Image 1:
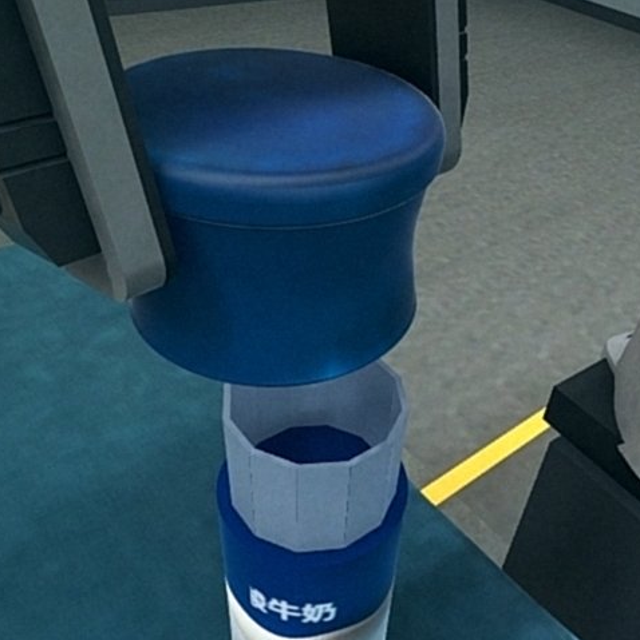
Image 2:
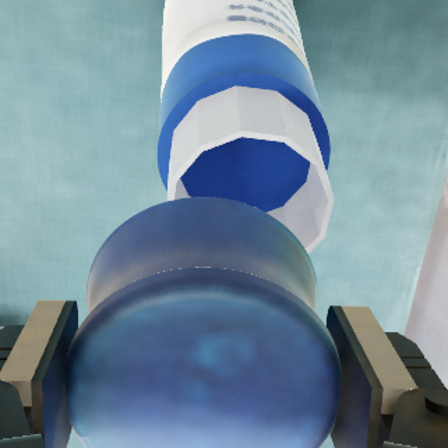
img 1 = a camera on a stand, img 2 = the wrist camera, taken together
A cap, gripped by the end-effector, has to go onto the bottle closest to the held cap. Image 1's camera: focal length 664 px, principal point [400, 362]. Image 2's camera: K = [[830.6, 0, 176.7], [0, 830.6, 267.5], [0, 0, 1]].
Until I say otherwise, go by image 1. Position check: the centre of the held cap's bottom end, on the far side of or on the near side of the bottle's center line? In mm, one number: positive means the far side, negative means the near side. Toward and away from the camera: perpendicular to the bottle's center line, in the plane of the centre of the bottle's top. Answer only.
-9.0
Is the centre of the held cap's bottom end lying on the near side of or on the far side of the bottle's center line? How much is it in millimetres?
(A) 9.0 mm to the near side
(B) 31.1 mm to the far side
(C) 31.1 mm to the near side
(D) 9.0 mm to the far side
A
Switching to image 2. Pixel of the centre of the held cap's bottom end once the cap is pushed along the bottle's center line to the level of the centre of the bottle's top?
[201, 216]
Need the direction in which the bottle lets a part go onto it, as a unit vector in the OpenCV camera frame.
[0.02, -0.54, 0.84]
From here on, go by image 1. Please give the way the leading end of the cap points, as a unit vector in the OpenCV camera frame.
[-0.10, 0.75, 0.66]
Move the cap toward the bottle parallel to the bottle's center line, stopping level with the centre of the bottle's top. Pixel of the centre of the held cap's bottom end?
[281, 429]
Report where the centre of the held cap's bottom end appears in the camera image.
[277, 292]
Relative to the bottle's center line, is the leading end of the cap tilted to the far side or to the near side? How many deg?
0 degrees
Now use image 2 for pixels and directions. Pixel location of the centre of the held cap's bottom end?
[201, 297]
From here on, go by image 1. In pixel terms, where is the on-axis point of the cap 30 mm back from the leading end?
[272, 116]
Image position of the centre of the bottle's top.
[316, 397]
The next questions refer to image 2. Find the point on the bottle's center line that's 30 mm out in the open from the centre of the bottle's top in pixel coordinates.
[256, 278]
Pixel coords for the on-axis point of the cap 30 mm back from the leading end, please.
[202, 395]
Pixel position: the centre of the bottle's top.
[249, 209]
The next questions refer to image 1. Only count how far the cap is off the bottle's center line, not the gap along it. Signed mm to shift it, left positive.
-7.2 mm
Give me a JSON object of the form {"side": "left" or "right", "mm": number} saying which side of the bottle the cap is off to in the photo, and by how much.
{"side": "left", "mm": 7.2}
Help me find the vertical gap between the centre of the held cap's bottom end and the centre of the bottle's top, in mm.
34.1 mm
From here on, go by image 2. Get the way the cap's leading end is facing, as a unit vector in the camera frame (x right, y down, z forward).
[0.02, -0.53, 0.85]
